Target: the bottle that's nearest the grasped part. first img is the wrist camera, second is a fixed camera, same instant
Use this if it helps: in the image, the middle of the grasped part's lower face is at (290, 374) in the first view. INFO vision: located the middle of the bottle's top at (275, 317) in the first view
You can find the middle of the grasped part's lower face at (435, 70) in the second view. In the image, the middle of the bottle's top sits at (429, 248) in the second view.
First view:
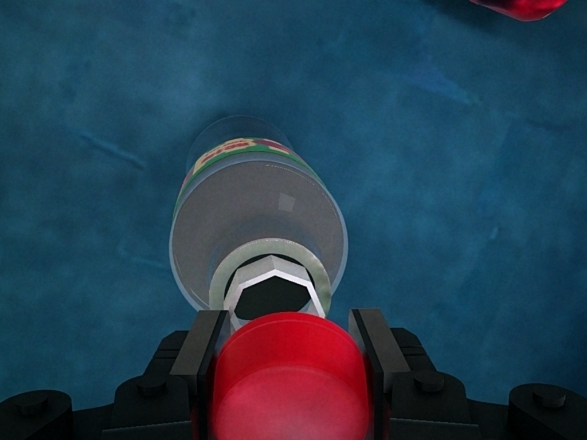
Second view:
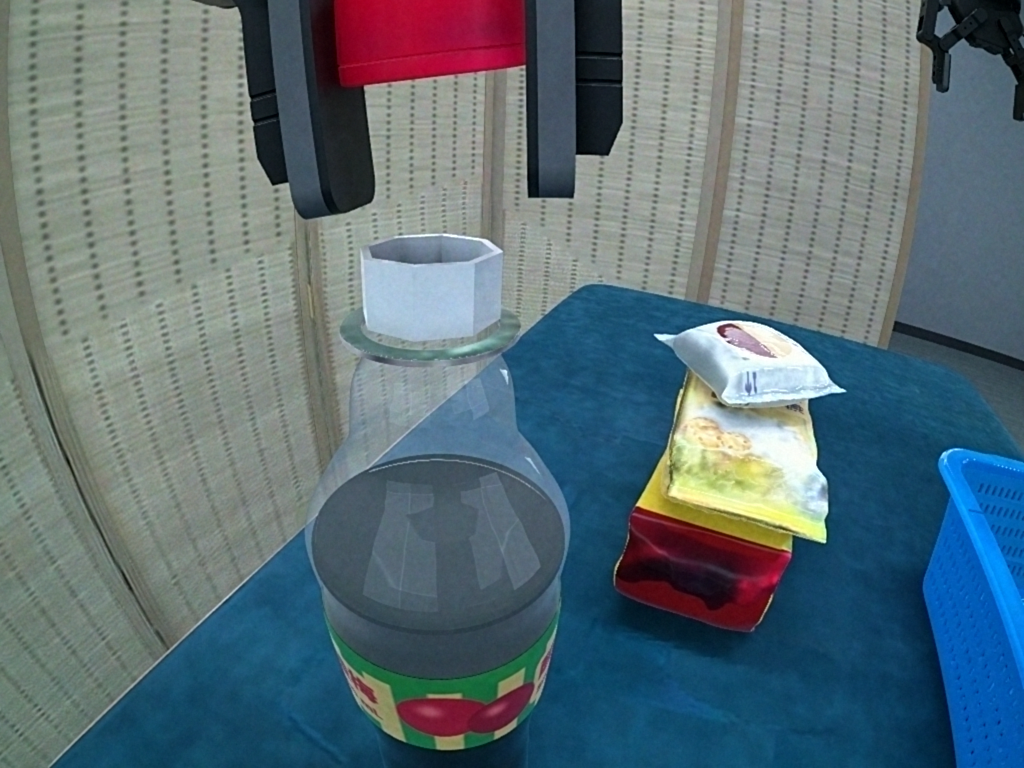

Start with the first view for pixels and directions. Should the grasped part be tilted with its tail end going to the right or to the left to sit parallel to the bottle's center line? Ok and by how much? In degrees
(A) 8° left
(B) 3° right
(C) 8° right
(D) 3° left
C
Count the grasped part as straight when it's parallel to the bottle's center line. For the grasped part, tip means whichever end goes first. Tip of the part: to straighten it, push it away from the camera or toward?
Away
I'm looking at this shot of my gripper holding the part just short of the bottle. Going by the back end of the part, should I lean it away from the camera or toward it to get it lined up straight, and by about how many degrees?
Toward the camera, 9°
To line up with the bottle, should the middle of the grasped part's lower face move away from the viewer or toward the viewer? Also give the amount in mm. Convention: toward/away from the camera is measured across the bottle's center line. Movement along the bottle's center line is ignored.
toward, 0.2 mm
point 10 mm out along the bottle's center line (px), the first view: (278, 333)
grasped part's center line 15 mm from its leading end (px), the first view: (290, 425)
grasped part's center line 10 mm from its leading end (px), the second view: (429, 12)
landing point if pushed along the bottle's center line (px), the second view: (432, 248)
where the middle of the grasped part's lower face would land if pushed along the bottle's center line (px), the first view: (277, 317)
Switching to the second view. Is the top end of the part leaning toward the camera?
Yes
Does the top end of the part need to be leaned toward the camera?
No
